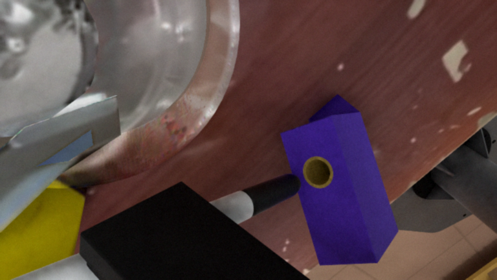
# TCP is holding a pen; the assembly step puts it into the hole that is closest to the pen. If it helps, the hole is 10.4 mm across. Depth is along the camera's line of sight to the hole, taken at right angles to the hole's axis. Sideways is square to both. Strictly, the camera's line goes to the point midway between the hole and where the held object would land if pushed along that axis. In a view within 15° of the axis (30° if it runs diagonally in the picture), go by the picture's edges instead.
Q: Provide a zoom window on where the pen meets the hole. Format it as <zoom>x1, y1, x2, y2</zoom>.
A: <zoom>220, 110, 360, 250</zoom>
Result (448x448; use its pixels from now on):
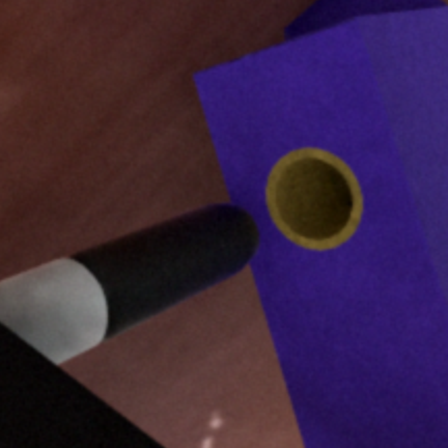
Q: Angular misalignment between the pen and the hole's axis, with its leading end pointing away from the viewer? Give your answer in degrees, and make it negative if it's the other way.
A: -9
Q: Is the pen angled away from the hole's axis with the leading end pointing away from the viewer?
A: no
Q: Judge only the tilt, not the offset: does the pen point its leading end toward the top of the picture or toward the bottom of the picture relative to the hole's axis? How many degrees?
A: 0°
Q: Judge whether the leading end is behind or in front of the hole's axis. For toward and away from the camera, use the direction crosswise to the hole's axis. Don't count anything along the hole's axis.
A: behind
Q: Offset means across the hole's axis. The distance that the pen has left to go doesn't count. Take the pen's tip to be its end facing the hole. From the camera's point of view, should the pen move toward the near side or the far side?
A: Toward the near side.
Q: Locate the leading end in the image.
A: (238, 231)
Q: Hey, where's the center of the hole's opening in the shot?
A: (312, 199)
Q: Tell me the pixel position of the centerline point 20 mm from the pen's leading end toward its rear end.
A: (131, 278)
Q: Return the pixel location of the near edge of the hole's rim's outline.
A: (348, 183)
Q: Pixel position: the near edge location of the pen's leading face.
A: (261, 221)
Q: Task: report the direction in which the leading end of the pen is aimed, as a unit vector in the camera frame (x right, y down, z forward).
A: [0.69, -0.17, 0.70]
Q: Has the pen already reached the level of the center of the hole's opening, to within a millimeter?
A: no
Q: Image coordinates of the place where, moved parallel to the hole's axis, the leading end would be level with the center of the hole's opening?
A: (264, 219)
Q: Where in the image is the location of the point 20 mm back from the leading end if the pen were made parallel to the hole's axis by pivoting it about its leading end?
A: (150, 269)
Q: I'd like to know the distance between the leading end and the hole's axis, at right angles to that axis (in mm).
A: 8
